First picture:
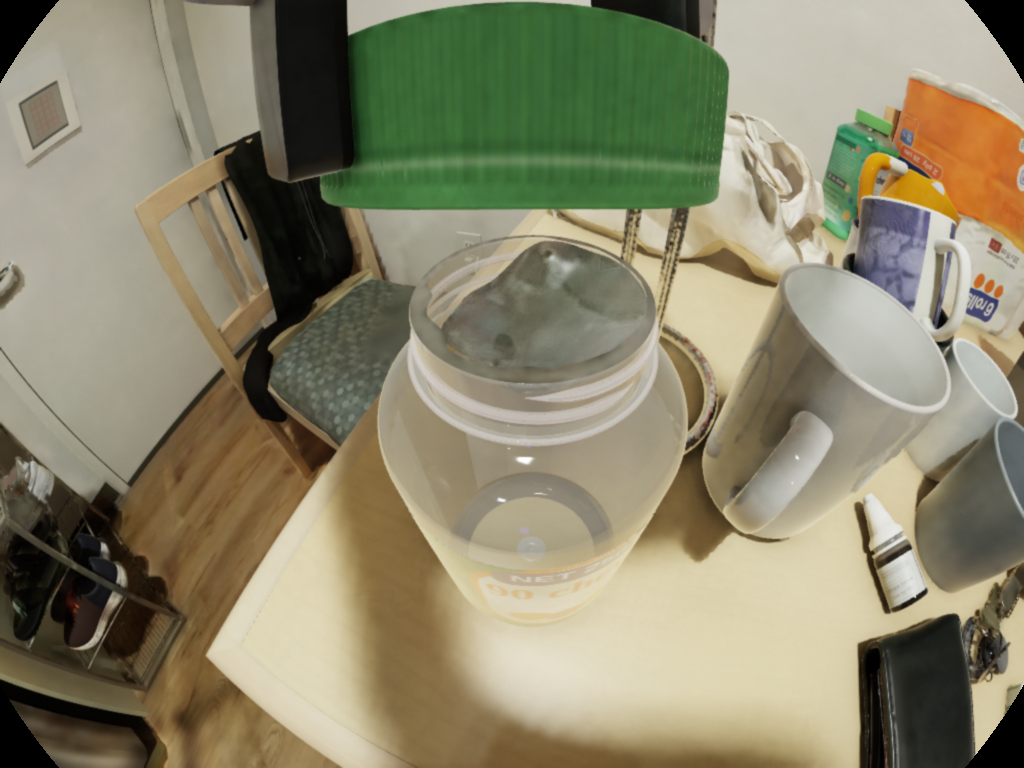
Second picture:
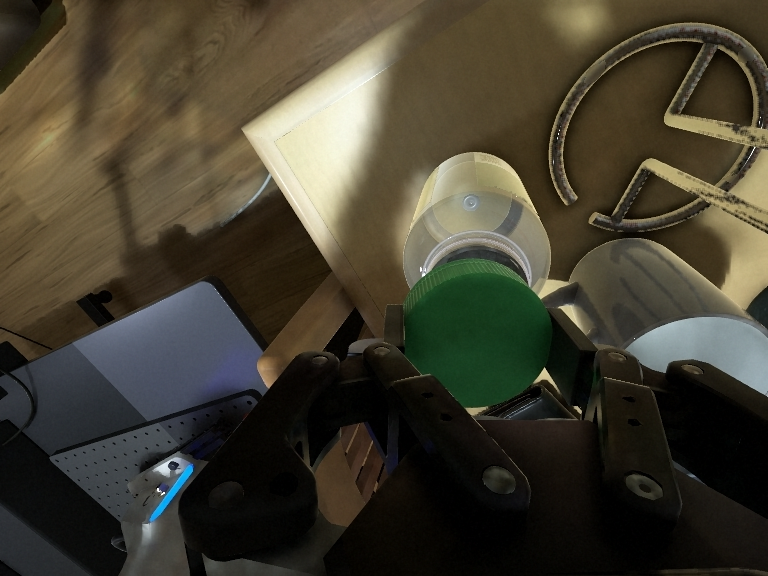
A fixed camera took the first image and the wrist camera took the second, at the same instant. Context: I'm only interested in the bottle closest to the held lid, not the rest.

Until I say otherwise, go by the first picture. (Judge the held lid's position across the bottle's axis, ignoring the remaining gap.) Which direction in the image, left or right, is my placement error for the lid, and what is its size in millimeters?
Left, 1.8 mm
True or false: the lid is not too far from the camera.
True
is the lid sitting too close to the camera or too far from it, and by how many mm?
too close to the camera, 3.8 mm
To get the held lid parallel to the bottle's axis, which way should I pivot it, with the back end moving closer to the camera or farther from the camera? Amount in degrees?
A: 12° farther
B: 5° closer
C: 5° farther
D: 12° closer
D
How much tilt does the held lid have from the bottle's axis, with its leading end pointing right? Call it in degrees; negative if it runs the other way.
-1
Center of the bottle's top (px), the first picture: (532, 291)
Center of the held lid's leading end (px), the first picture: (519, 172)
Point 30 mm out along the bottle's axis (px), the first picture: (530, 139)
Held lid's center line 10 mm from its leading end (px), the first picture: (519, 109)
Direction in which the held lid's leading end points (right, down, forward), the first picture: [0.01, 0.81, 0.59]
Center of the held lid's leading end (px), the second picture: (467, 324)
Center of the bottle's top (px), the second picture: (475, 292)
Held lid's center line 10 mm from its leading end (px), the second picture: (472, 335)
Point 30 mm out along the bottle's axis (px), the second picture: (477, 327)
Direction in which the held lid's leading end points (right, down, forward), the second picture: [0.02, -0.35, 0.94]
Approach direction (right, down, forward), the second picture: [0.17, -0.47, 0.86]
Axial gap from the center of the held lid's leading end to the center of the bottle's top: 25.6 mm
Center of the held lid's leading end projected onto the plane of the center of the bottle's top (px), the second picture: (467, 295)
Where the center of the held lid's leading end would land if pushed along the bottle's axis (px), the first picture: (523, 303)
